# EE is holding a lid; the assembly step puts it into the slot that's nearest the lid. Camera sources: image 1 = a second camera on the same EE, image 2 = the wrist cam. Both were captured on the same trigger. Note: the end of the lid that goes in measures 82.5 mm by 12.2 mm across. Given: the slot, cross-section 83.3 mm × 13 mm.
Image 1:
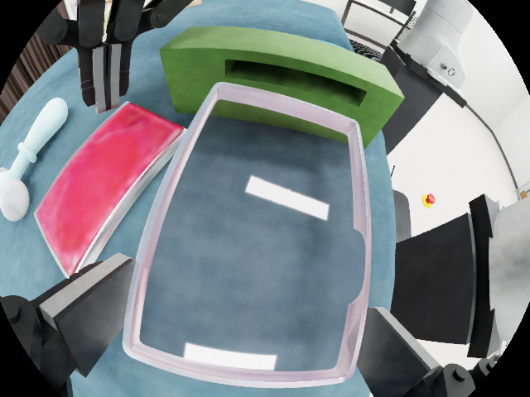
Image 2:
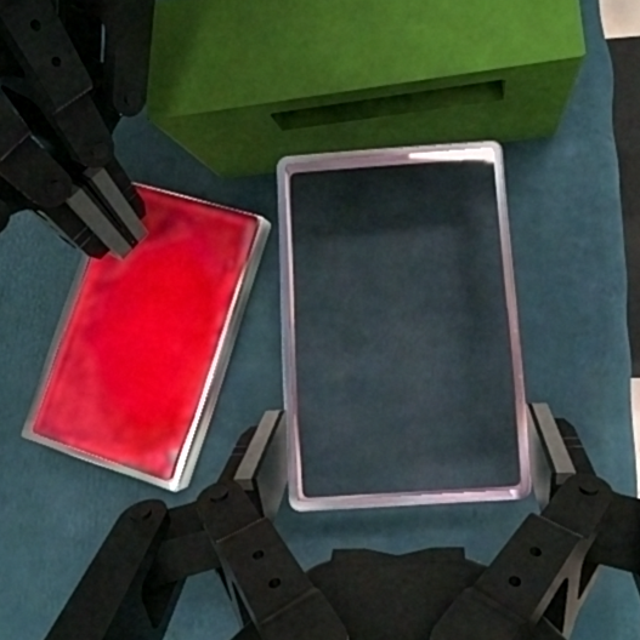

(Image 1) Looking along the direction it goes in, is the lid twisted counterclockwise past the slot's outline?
No.
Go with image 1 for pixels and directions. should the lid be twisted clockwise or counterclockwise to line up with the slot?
counterclockwise
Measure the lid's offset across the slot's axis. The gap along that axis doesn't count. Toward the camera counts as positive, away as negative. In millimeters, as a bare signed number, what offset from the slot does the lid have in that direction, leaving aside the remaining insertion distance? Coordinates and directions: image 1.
-9.4
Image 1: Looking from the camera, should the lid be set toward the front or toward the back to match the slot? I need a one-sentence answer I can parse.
It should be set toward the front.
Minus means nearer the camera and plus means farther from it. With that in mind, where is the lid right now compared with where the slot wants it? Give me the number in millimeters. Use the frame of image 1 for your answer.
+9.4 mm
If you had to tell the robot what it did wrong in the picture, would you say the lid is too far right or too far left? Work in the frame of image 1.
I'd say it's too far left.
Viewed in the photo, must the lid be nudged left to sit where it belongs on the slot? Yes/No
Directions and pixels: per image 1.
No
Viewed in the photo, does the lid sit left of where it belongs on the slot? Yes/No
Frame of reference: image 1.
Yes
